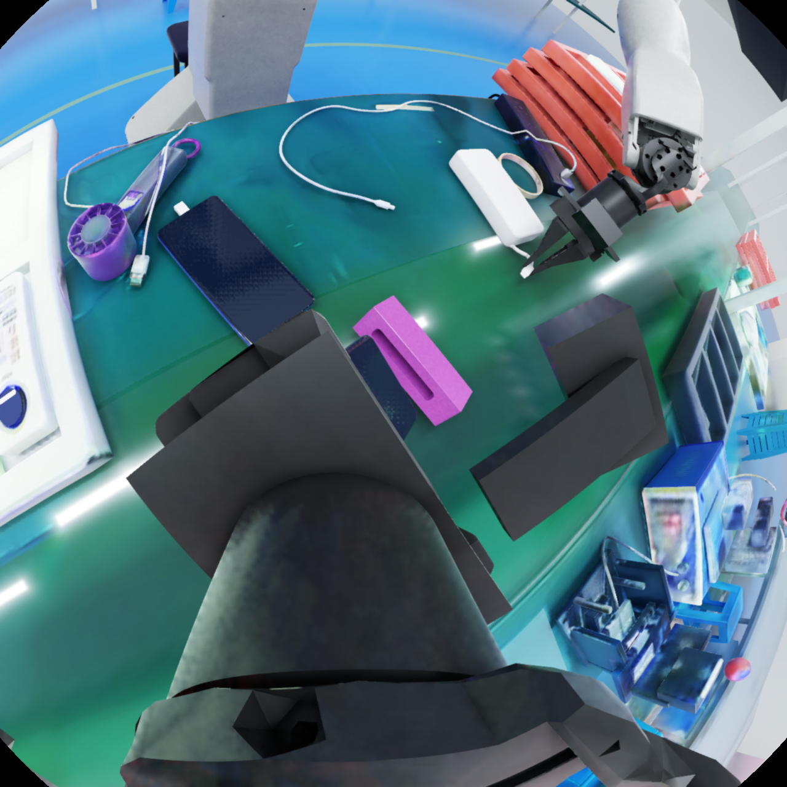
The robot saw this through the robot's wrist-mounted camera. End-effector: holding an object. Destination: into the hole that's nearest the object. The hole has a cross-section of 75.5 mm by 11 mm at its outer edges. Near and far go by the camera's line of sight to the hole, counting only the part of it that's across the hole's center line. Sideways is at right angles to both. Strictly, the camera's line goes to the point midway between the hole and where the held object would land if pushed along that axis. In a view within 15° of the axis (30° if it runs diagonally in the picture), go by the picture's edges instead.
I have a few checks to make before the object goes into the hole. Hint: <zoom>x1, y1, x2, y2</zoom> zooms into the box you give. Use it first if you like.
<zoom>310, 250, 510, 450</zoom>
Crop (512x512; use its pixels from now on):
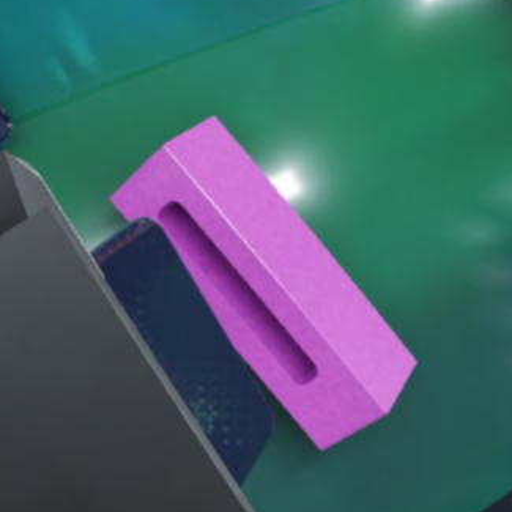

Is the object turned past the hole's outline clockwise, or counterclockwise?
clockwise

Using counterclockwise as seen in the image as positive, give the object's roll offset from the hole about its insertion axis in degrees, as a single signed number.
-12

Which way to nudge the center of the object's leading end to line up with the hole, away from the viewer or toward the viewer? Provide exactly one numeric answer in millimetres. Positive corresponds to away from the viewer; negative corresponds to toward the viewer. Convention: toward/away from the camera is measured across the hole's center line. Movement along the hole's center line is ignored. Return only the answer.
14

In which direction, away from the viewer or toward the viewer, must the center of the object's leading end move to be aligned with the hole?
Away

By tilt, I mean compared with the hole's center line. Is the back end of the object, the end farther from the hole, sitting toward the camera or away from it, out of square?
Toward the camera

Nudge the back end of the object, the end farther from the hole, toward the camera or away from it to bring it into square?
Away from it
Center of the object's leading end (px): (208, 323)
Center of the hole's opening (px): (238, 293)
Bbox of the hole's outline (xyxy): [157, 202, 318, 383]
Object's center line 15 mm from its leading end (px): (188, 345)
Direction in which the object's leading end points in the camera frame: [0.35, -0.44, 0.83]
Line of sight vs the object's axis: 32°
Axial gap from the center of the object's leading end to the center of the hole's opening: 40 mm
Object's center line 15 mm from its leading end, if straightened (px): (183, 347)
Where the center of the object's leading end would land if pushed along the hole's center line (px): (263, 268)
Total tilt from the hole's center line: 7°
